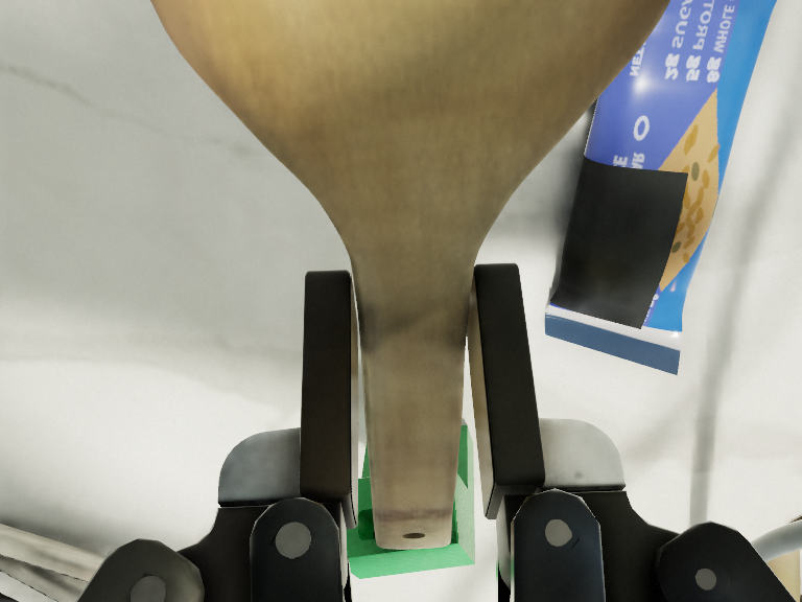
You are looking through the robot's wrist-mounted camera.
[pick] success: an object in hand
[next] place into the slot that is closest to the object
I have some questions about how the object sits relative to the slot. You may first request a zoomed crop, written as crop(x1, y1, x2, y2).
crop(170, 292, 480, 602)
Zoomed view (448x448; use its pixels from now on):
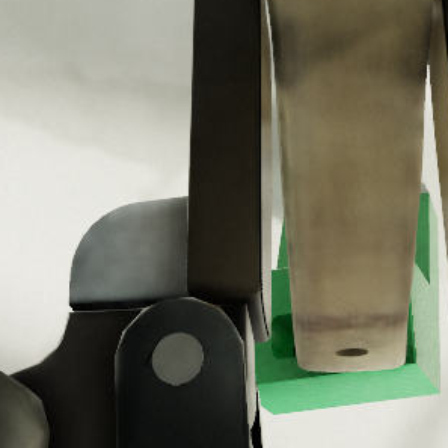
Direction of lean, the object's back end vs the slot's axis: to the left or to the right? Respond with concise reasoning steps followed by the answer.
Leading end at [352, 354]
50 mm back along its center line: [352, 291]
If it were straight, that would be at [288, 287]
The difference has a component of 62.1 px to the right
At about 4.77 px/mm, that's 62.1 / 4.77 = 13.0 mm
Its back end leans asin(13.0 / 50) = 15° that way, so its leading end points to the left
=> Right
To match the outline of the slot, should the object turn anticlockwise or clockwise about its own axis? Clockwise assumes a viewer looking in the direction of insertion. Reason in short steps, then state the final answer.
Across its leading end, its midline runs from [315, 356] to [390, 353]
Matched to the slot, that would run from [315, 357] to [390, 352]
So it's rolled about 2° clockwise
=> Anticlockwise
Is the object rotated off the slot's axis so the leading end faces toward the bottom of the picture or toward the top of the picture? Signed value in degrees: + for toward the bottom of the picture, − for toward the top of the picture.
-2
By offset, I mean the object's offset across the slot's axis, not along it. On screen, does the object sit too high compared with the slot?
No
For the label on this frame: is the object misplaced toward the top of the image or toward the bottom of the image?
Bottom
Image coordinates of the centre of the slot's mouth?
[325, 330]
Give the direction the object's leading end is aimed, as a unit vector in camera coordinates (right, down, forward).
[0.02, 0.51, 0.86]
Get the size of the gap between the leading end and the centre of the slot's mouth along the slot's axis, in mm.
1.1 mm
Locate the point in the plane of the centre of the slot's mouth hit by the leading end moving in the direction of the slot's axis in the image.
[354, 356]
